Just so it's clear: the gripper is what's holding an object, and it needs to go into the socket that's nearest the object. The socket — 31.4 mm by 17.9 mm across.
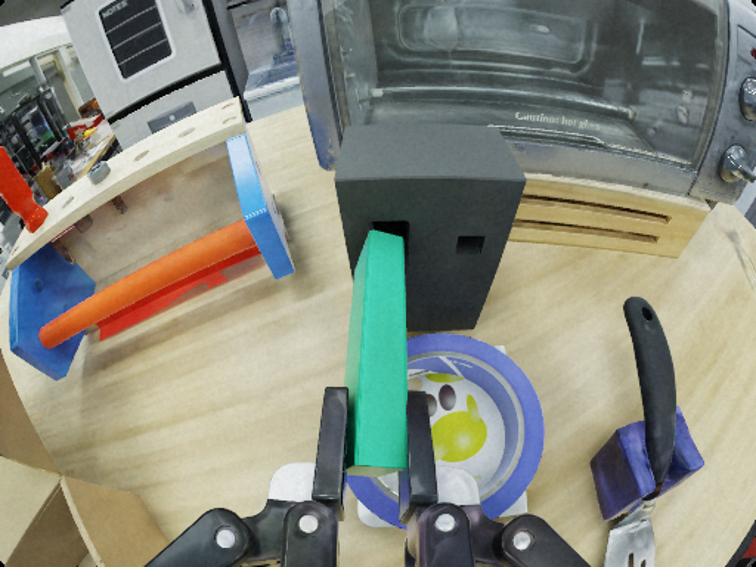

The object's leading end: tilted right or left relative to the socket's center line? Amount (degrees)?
right, 1°
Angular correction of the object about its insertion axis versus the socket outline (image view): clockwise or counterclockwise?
counterclockwise
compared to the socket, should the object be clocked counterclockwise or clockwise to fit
counterclockwise
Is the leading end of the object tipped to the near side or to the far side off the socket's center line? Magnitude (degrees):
far side, 3°
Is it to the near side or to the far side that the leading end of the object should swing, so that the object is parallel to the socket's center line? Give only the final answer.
near side
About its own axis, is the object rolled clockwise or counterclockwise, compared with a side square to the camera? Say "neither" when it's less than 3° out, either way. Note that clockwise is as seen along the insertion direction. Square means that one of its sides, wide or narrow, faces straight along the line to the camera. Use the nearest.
clockwise
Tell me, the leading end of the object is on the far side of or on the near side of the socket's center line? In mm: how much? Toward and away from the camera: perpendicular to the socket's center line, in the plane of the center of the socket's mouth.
far side, 0.4 mm
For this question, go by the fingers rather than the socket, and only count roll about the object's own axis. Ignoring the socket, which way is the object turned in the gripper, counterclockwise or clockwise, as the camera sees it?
It's turned clockwise in the gripper.
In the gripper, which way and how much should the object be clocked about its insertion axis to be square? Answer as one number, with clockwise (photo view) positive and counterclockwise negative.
-13°
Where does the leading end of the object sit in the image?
[377, 255]
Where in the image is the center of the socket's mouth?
[389, 246]
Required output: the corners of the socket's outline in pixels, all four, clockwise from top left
[367, 221], [409, 220], [408, 267], [372, 268]
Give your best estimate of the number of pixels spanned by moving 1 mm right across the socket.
2.2
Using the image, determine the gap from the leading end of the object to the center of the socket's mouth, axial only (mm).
5.5 mm
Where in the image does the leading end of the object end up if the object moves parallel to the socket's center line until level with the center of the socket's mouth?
[377, 246]
